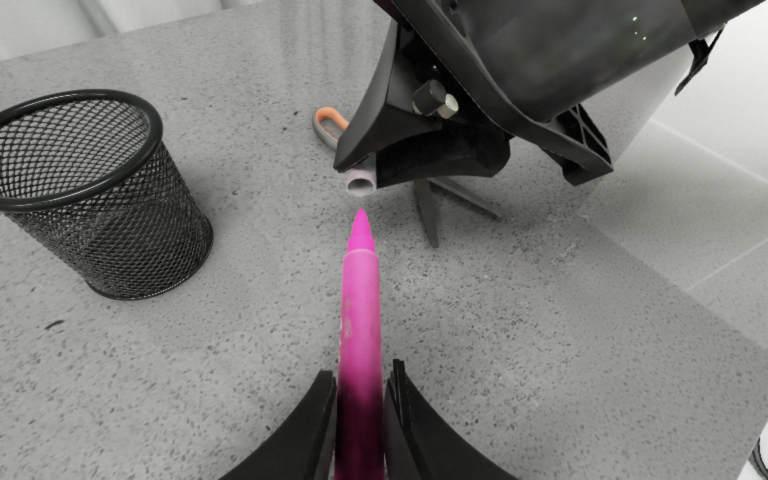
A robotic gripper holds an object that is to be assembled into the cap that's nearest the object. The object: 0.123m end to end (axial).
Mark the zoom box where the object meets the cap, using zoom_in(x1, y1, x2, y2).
zoom_in(270, 140, 410, 280)
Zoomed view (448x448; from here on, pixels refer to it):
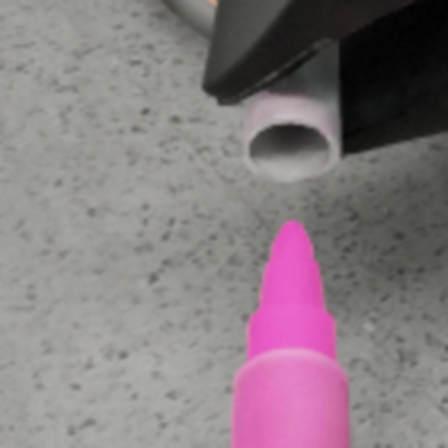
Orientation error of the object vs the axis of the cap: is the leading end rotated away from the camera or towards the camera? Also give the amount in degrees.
Towards, 1°
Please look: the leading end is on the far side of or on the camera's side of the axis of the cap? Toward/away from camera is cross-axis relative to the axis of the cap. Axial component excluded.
Camera's side
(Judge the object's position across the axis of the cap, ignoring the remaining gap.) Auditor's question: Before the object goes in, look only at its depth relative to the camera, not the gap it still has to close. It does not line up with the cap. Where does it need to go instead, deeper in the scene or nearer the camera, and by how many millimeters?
Deeper in the scene, 5.2 mm
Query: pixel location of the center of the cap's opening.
(290, 151)
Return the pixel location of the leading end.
(292, 222)
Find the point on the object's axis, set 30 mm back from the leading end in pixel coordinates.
(291, 412)
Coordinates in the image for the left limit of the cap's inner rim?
(248, 150)
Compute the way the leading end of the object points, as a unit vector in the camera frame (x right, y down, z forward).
[-0.03, -0.84, 0.54]
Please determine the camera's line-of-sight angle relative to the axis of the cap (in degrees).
48°
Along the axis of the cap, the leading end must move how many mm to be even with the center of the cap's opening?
17.9 mm
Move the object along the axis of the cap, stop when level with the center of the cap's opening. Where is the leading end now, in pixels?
(293, 127)
